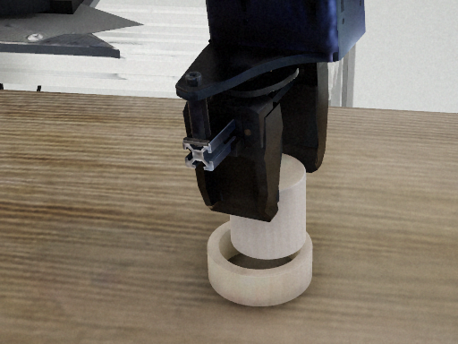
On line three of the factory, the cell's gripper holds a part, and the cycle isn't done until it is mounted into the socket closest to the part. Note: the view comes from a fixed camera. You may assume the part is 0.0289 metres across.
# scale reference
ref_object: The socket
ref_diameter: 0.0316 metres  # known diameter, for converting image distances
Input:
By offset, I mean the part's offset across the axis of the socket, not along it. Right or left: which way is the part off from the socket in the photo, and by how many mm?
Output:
Right, 3.3 mm

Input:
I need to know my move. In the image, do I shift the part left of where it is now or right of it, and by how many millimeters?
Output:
Left of it, 3.3 mm

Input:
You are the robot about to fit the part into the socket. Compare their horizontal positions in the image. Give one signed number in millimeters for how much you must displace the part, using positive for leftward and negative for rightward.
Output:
+3.3 mm

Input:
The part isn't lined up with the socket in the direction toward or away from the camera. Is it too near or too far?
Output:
Too near
